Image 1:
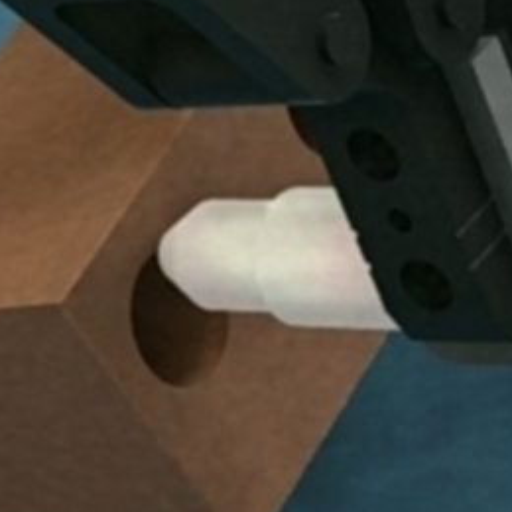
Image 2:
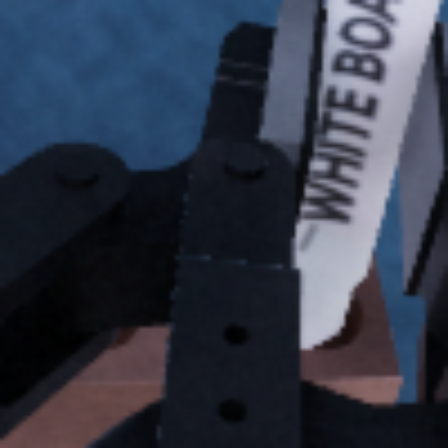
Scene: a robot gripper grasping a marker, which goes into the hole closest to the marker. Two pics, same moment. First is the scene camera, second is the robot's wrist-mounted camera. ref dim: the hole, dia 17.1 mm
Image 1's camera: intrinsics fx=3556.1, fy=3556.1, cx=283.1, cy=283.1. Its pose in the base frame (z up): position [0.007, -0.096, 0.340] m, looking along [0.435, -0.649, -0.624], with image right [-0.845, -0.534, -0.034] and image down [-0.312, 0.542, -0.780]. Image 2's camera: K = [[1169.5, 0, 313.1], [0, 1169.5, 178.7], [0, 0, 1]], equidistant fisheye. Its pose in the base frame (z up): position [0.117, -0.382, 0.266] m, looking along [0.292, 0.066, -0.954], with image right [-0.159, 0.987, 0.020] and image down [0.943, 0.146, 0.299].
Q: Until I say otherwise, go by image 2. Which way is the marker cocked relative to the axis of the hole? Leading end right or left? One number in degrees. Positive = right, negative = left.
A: 0
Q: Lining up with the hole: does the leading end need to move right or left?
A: Right
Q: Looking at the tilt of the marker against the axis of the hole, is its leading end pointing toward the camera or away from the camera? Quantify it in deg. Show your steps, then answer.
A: Leading end at (301, 336)
50 mm back along its center line: (355, 108)
If it were straight, that would be at (350, 128)
The difference has a component of 22.1 px away from the camera
At about 4.35 px/mm, that's 22.1 / 4.35 = 5.1 mm
Its back end leans asin(5.1 / 50) = 6° that way, so its leading end points toward the camera
Answer: Toward, 6°
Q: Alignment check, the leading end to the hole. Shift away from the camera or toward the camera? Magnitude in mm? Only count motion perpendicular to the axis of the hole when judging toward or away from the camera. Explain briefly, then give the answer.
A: Image 2: leading end at (301, 336), hole at (318, 312)
Image 1: leading end at (175, 253), hole at (180, 316)
Let g be the gap along the axis, d the offset away from image 2's camera, and s the offset to the right in image 2
s ≈ -1.9 mm
In image 2 it looks -4.8 mm out along the axis: 0.64 g + 0.77 d + 0.01 s = -4.8
In image 1 it looks -7.5 mm across the axis (down is positive): 0.93 d + 0.38 s = -7.5
Solving: g = 1.3 mm, d = -7.3 mm
Answer: Away, 7.3 mm
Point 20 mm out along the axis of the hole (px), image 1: (304, 304)
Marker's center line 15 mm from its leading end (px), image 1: (271, 255)
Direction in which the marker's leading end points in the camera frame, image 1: [-0.77, -0.02, 0.64]
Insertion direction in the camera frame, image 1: [-0.74, 0.07, 0.67]
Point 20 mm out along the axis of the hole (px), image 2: (336, 239)
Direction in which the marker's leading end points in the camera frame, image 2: [-0.17, 0.77, 0.61]
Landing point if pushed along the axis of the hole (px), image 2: (300, 341)
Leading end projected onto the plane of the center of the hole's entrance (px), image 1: (168, 254)
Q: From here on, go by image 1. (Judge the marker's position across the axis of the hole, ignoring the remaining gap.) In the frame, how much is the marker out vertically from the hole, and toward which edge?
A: 7.5 mm, toward the top edge
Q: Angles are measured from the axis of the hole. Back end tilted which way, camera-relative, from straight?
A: Away from the camera.
